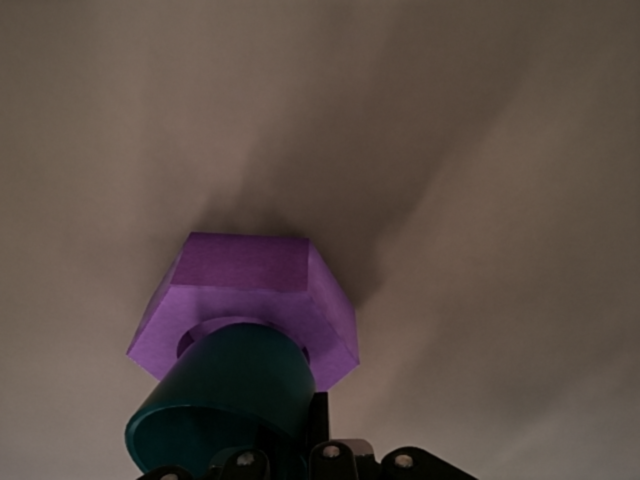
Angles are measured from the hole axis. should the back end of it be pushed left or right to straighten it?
right

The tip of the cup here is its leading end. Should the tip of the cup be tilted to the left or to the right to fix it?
The tip should be tilted to the left.

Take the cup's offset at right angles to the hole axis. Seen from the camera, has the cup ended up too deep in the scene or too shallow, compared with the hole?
Too shallow

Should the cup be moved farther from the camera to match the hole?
Yes

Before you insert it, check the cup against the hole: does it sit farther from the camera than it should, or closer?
Closer

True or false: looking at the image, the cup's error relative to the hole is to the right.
True

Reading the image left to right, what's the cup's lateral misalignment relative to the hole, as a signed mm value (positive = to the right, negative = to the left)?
+5.1 mm

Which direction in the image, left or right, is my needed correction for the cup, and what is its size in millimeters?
Left, 5.1 mm

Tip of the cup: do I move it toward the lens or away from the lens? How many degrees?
Toward the lens, 5°

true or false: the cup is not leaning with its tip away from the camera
false
